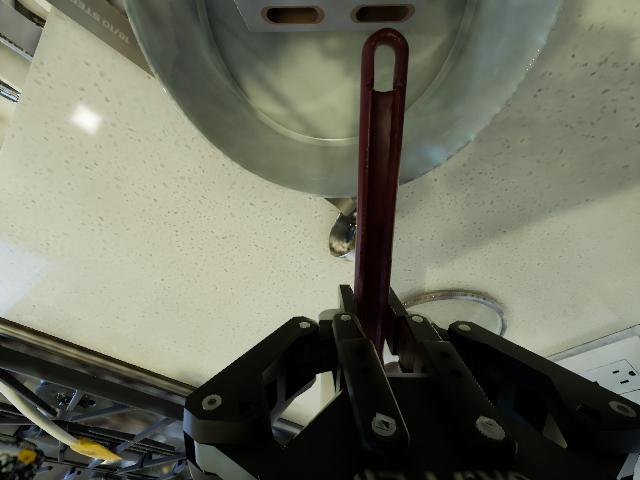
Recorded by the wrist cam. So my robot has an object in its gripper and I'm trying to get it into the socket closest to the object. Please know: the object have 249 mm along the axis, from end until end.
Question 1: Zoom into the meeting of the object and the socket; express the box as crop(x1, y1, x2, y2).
crop(300, 0, 540, 240)
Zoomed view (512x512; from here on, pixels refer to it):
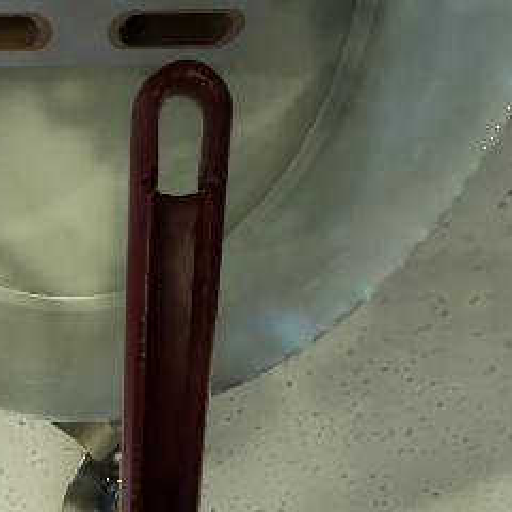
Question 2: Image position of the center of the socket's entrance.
(174, 30)
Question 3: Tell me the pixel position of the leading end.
(184, 61)
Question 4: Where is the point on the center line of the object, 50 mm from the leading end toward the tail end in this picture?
(169, 325)
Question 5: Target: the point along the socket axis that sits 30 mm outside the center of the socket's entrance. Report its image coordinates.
(169, 191)
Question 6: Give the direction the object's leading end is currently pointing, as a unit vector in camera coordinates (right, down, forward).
[0.01, -0.97, -0.23]
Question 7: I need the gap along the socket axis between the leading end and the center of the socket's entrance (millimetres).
7.8 mm
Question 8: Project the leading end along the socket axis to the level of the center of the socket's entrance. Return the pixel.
(186, 16)
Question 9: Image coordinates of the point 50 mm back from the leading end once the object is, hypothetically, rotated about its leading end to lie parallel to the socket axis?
(174, 325)
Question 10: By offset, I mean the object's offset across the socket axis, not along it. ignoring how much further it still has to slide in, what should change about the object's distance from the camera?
make it farther
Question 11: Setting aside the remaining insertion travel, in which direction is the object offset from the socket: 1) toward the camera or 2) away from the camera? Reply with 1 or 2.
1
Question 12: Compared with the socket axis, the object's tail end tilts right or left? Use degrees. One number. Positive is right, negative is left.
-1
